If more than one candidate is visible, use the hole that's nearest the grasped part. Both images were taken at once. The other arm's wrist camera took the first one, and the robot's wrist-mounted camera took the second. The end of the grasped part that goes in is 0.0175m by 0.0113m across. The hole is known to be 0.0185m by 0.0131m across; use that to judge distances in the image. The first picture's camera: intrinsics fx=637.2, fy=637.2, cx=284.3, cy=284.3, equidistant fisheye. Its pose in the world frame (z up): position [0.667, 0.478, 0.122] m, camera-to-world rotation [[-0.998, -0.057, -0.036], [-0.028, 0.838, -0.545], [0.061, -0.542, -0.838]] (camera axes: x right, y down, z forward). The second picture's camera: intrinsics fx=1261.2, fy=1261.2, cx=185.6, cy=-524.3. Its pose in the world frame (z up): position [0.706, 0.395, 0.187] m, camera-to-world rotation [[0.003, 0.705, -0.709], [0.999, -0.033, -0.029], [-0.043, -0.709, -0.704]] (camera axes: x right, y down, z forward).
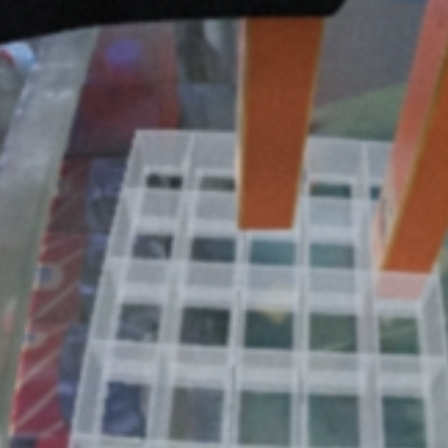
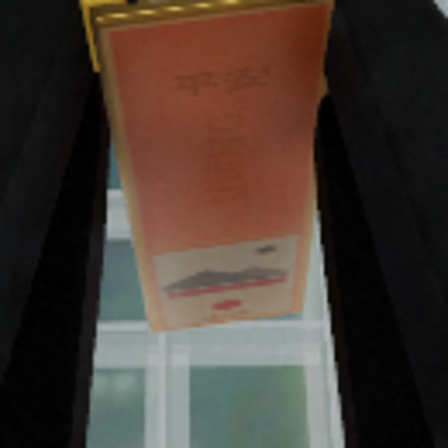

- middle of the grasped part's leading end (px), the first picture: (263, 198)
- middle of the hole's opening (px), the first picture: (274, 229)
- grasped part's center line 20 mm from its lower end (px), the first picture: (268, 128)
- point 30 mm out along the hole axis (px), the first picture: (282, 126)
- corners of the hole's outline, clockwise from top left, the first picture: (246, 195), (305, 198), (304, 266), (240, 263)
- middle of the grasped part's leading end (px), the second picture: (221, 267)
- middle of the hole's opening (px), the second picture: (243, 255)
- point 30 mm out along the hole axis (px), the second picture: (239, 176)
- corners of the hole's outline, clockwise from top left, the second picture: (166, 196), (316, 193), (325, 319), (165, 321)
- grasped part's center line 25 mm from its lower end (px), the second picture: (218, 194)
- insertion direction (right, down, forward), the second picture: [0.04, 0.71, 0.70]
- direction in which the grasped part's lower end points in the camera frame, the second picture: [0.03, 0.72, 0.69]
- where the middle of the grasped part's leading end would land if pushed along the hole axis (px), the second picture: (222, 283)
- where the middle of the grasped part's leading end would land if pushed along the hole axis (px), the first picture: (261, 219)

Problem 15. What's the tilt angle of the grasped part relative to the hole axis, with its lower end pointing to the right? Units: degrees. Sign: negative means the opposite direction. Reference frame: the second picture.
-1

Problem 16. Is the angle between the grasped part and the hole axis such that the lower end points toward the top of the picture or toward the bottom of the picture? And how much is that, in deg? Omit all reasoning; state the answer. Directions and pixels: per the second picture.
down, 1 degree

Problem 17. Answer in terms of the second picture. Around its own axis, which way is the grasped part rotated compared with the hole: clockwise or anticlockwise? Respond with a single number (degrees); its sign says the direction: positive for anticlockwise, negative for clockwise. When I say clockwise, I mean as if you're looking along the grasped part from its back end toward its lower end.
7

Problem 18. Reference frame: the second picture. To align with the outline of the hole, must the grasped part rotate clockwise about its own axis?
yes

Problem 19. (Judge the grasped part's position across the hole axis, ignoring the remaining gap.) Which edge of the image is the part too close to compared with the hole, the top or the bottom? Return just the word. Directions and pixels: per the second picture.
bottom

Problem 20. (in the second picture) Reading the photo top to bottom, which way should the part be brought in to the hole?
Toward the top

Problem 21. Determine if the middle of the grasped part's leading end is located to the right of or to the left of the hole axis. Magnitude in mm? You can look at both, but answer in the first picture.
left, 2.8 mm

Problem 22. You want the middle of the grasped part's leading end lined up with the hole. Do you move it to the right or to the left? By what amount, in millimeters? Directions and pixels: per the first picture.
right, 2.8 mm
